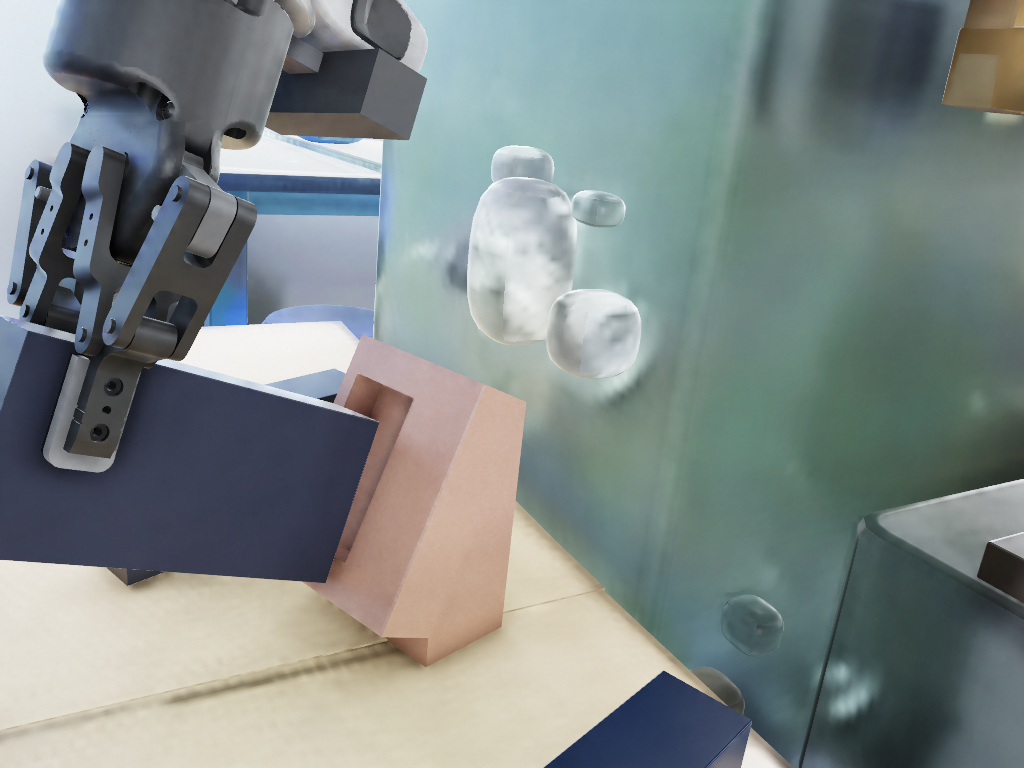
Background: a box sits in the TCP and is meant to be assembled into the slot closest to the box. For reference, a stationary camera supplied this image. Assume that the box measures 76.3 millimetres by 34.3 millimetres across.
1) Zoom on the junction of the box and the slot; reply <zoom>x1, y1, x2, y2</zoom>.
<zoom>0, 178, 590, 768</zoom>
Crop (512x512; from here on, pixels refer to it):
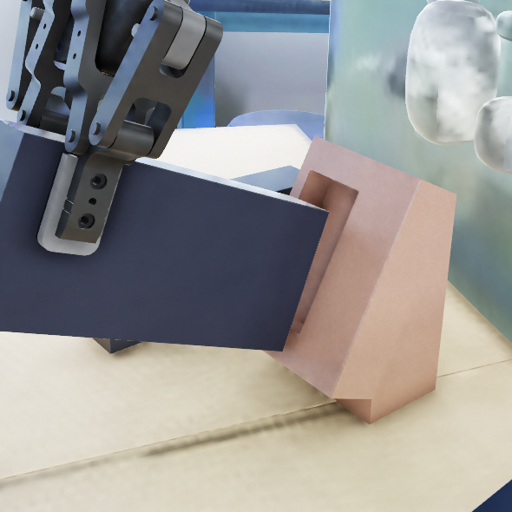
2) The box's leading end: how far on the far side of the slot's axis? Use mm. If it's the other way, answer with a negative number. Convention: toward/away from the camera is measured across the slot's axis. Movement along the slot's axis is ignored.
0.8
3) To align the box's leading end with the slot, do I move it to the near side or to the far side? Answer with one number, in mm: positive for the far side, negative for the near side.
-0.8
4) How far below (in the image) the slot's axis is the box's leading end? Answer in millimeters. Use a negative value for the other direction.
13.7
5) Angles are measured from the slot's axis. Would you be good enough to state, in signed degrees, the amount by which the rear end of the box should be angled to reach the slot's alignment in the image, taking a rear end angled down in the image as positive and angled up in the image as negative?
-2°
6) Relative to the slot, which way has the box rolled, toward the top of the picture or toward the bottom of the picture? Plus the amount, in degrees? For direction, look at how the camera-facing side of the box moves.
Up, 3 degrees
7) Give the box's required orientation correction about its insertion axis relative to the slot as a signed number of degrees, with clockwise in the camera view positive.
3°
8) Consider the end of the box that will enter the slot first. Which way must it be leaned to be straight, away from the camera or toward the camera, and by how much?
Away from the camera, 6°
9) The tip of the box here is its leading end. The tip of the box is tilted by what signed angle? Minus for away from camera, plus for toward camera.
+6°
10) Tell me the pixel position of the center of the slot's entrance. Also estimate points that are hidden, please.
(305, 249)
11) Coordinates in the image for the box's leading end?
(287, 271)
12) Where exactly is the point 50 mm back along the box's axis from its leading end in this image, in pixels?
(207, 258)
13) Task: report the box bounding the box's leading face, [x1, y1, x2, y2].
[246, 195, 329, 352]
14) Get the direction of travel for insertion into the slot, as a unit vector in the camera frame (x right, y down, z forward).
[0.54, 0.24, 0.81]
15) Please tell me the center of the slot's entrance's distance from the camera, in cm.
43.1 cm
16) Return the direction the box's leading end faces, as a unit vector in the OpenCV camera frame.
[0.62, 0.22, 0.75]
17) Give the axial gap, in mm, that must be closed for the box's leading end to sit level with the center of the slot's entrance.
8.3 mm
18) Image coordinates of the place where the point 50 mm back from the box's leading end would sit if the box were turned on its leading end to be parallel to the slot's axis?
(214, 256)
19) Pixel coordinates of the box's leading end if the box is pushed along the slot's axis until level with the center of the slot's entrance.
(297, 273)
